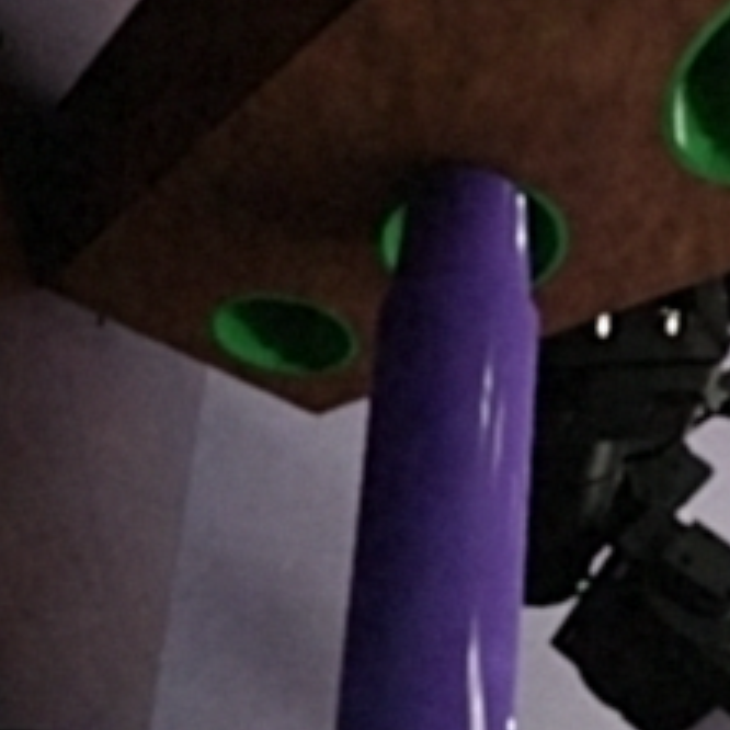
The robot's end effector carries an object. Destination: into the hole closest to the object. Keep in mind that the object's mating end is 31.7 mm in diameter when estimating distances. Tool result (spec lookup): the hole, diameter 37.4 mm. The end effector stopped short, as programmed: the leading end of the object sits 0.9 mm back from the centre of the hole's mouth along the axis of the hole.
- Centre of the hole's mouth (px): (470, 247)
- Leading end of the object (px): (465, 212)
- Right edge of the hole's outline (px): (557, 249)
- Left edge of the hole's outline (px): (384, 246)
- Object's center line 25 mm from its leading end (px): (456, 332)
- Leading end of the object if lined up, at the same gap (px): (470, 251)

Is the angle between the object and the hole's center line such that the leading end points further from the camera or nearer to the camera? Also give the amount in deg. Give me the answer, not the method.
0°

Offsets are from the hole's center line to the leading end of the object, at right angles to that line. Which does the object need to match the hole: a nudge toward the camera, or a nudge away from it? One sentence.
It needs a nudge away from the camera.

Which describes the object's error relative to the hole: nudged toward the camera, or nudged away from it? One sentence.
It's nudged toward the camera.
